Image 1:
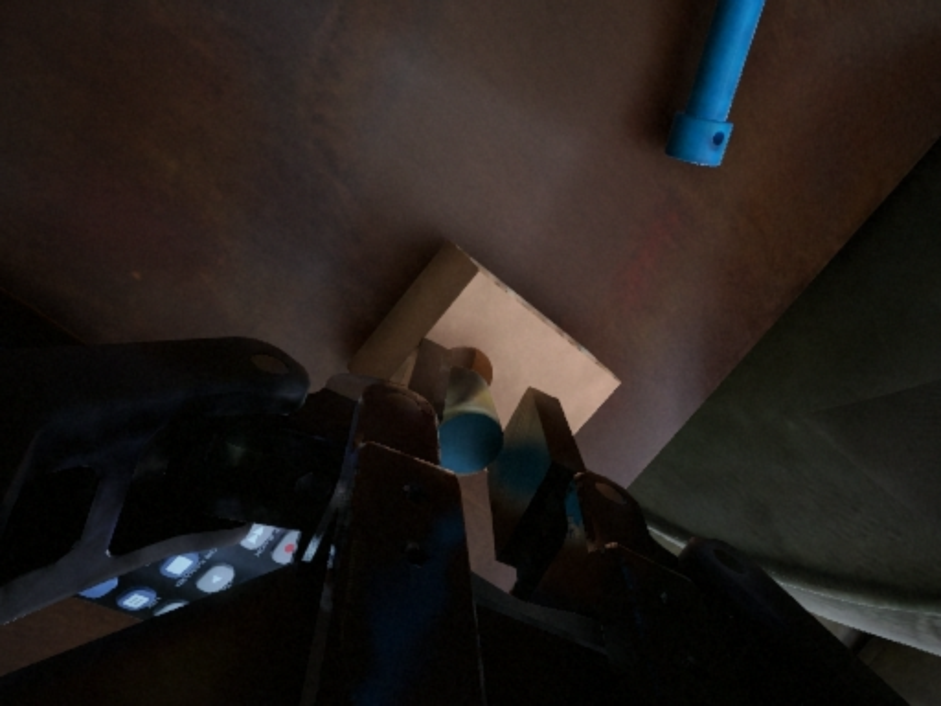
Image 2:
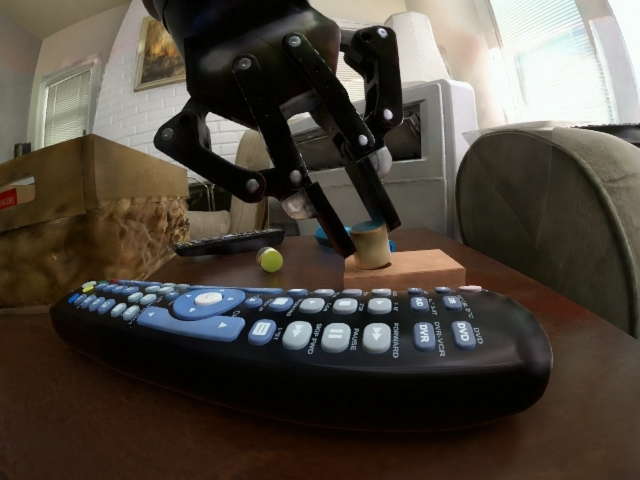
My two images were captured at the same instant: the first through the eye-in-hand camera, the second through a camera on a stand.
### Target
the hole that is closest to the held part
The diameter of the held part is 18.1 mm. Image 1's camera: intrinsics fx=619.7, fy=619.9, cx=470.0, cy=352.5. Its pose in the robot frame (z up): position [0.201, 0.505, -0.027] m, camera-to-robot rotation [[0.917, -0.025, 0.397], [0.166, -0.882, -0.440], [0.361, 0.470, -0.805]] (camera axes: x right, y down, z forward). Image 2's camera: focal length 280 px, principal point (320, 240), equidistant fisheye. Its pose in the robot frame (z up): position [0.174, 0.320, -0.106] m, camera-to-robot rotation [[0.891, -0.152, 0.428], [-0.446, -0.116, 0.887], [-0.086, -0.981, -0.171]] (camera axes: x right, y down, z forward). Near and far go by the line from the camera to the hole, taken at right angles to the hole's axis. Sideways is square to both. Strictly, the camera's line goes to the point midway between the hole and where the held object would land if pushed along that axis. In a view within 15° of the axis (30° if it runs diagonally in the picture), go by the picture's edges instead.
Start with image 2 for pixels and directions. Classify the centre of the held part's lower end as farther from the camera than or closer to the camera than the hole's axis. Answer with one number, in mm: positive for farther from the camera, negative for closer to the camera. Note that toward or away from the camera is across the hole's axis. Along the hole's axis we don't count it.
-3.3
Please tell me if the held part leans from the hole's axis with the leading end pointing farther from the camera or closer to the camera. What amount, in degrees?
Farther, 9°
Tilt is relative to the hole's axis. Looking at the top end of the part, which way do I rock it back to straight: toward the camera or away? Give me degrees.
Away from the camera, 9°
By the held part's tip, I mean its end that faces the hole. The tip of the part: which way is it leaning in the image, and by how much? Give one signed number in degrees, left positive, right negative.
-8°
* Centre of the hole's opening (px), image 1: (456, 381)
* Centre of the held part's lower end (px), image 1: (451, 396)
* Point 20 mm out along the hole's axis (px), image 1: (488, 428)
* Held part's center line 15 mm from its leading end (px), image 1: (461, 435)
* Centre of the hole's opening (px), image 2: (373, 264)
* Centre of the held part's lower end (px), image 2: (373, 261)
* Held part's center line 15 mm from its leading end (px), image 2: (368, 233)
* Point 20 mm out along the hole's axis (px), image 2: (371, 226)
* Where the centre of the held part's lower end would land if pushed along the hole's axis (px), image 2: (373, 266)
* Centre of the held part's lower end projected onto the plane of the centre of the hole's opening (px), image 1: (448, 391)
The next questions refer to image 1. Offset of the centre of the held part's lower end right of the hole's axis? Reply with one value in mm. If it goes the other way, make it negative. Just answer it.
-3.1
